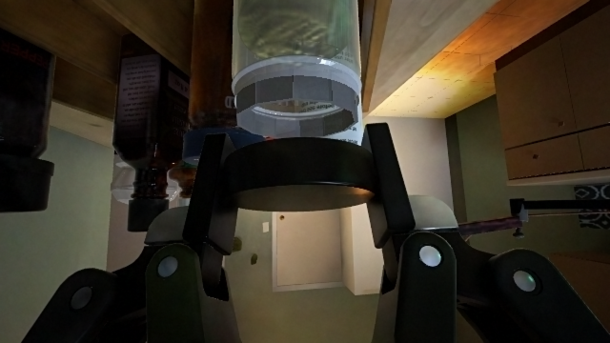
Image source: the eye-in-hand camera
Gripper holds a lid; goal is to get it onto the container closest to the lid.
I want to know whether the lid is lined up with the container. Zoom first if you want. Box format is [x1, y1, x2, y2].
[190, 0, 450, 260]
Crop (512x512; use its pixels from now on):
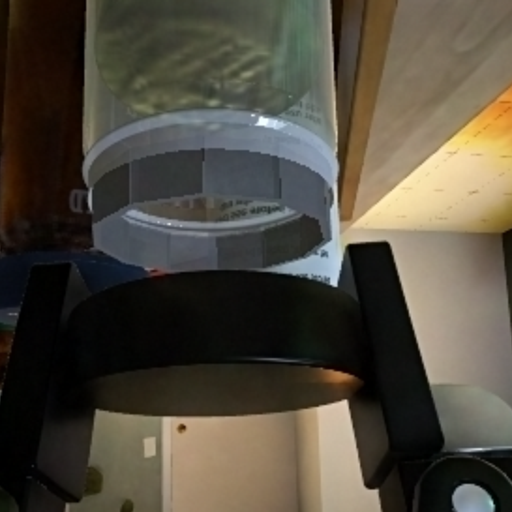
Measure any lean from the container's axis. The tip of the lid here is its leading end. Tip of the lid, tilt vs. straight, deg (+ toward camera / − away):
-9°
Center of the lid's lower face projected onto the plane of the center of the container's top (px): [214, 239]
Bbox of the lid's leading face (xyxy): [68, 268, 362, 361]
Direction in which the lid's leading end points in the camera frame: [-0.04, -0.96, 0.29]
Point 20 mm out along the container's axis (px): [214, 349]
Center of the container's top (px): [212, 243]
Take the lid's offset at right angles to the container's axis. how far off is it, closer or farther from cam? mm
closer, 2.2 mm
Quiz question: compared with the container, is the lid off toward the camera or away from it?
Toward it
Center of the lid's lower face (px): [216, 328]
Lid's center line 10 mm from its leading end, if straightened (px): [217, 384]
